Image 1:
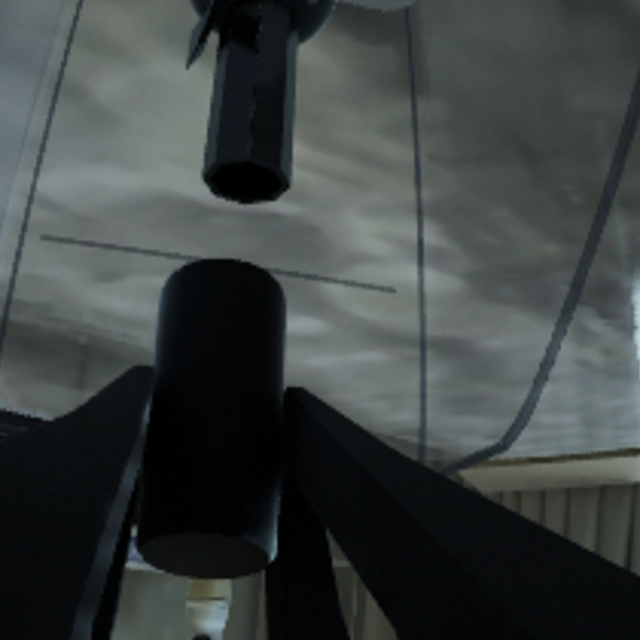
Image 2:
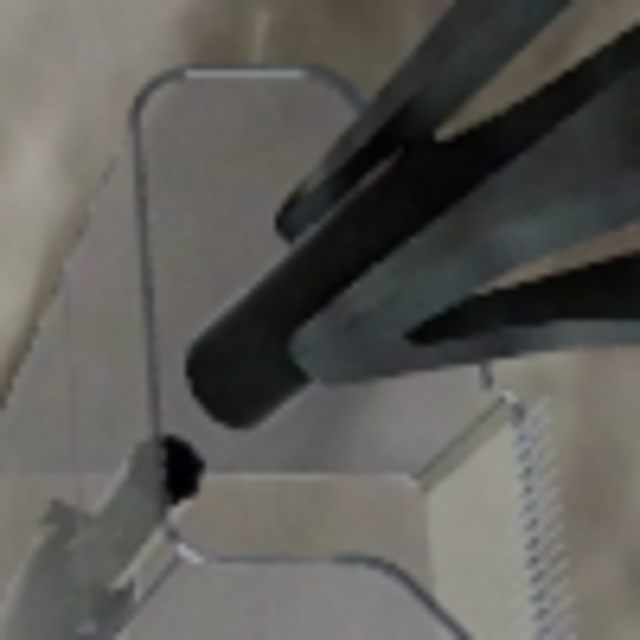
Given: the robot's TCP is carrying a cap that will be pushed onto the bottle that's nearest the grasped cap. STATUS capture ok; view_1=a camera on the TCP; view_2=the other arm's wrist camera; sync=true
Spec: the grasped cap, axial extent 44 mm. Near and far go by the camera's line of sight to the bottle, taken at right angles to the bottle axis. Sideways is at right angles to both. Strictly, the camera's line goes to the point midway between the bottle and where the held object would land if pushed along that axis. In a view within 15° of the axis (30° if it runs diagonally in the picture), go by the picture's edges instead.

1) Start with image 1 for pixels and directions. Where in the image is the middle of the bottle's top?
(246, 182)
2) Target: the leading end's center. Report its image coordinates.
(223, 300)
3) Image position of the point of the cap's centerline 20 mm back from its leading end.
(215, 404)
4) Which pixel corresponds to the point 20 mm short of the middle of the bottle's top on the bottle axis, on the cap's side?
(237, 282)
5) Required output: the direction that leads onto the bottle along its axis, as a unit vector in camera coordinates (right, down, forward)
[0.09, -0.93, 0.36]
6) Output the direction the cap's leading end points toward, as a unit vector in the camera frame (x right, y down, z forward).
[0.06, -0.79, 0.61]
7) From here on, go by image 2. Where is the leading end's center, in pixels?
(231, 379)
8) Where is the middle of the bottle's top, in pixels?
(165, 469)
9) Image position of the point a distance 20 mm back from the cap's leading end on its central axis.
(318, 303)
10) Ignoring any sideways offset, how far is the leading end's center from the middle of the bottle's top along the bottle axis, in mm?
25 mm
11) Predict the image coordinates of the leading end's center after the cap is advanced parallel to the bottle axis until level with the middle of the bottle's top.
(175, 457)
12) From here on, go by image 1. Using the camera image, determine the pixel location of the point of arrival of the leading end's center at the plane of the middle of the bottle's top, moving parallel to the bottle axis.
(234, 173)
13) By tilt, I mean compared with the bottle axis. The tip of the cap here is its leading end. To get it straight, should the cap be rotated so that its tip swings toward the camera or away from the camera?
Toward the camera
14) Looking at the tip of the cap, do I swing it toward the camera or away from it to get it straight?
Toward
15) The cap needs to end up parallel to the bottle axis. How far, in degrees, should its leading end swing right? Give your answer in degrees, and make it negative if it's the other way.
+1
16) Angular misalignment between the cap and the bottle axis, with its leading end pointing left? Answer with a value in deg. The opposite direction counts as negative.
+1
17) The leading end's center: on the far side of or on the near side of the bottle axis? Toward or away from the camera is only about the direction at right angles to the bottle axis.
near side
